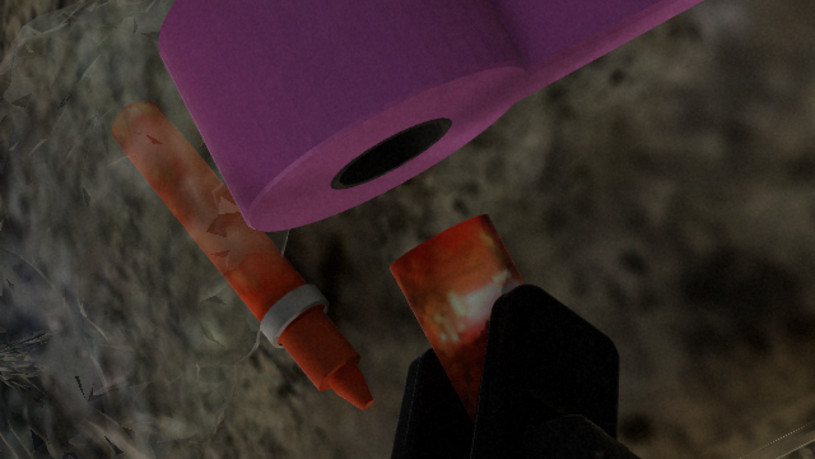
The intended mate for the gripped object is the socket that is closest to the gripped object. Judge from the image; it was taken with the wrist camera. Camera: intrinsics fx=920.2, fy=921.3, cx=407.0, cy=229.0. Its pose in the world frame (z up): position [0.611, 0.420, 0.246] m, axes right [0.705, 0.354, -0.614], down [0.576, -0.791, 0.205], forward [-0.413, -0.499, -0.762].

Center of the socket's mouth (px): [391, 154]
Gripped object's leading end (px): [439, 241]
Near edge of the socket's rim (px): [384, 142]
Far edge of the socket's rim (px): [397, 165]
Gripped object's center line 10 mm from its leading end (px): [467, 294]
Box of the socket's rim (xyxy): [339, 123, 443, 184]
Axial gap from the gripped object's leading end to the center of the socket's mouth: 16.4 mm
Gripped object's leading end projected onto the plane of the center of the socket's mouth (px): [393, 157]
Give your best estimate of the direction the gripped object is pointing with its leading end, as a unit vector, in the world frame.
[-0.89, 0.45, -0.01]
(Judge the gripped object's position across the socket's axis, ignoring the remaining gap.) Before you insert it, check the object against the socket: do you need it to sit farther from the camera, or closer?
Closer
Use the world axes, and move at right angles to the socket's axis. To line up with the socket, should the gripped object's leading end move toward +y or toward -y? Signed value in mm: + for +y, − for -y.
+1.4
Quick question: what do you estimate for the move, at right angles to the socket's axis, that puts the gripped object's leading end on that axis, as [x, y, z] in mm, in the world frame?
[0.7, 1.4, 1.9]
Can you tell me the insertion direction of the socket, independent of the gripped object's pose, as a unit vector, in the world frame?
[-0.89, 0.45, 0.00]
